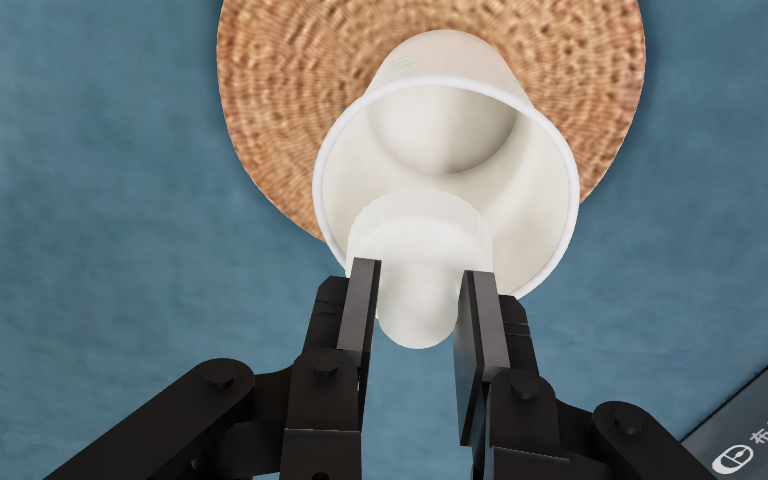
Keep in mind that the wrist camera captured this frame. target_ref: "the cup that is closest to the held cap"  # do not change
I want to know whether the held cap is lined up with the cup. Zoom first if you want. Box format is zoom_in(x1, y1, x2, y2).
zoom_in(160, 0, 630, 470)
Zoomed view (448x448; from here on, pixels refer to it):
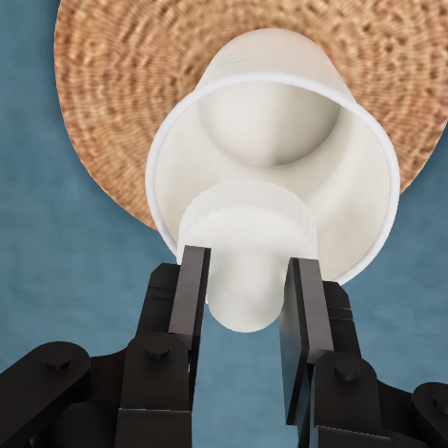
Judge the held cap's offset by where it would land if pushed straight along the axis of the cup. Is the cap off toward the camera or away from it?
away
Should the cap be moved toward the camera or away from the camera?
toward the camera
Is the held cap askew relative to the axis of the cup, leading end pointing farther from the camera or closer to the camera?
Closer
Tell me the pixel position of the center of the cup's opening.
(269, 198)
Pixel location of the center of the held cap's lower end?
(247, 235)
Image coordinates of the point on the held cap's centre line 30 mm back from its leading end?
(244, 308)
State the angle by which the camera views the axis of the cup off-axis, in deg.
28.0 degrees
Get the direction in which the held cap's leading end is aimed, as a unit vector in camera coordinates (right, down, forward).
[0.06, -0.60, 0.80]
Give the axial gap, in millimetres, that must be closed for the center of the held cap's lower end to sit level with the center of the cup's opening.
6.3 mm
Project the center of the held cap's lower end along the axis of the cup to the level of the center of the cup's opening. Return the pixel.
(247, 224)
